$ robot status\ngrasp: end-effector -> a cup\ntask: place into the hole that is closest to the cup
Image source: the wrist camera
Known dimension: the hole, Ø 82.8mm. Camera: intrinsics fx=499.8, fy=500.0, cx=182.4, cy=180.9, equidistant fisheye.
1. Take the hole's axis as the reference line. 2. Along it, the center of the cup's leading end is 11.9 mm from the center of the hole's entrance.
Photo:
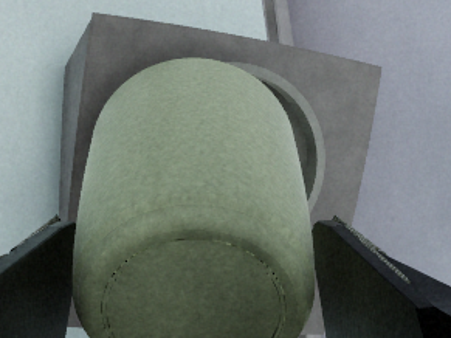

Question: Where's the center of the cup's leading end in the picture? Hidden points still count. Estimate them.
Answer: [193, 159]

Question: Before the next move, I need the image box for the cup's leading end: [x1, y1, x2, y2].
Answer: [91, 58, 294, 246]

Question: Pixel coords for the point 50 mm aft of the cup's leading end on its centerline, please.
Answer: [193, 220]

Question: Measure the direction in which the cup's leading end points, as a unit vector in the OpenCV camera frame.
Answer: [0.02, -0.42, 0.91]

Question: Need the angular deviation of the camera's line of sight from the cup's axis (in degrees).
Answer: 22.1°

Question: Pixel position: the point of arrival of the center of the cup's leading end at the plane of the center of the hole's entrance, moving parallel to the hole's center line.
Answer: [187, 154]

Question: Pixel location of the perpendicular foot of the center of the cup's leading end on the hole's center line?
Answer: [238, 174]

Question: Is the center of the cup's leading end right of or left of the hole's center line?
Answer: left

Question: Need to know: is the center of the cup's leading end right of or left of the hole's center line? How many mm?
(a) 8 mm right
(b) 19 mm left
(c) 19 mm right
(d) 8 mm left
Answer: b

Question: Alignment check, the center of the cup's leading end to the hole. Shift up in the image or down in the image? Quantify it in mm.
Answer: down, 7 mm

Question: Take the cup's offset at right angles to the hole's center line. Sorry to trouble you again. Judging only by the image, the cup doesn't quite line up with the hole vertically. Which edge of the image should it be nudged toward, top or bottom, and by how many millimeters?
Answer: Bottom, 7 mm

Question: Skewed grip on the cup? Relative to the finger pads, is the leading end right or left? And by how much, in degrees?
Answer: left, 0.5°

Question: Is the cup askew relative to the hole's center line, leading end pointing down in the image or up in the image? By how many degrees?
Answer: up, 11.3°

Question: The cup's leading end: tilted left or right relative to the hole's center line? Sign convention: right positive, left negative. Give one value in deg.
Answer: 11.5

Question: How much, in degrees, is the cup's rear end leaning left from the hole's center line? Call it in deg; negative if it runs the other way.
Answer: 11.5
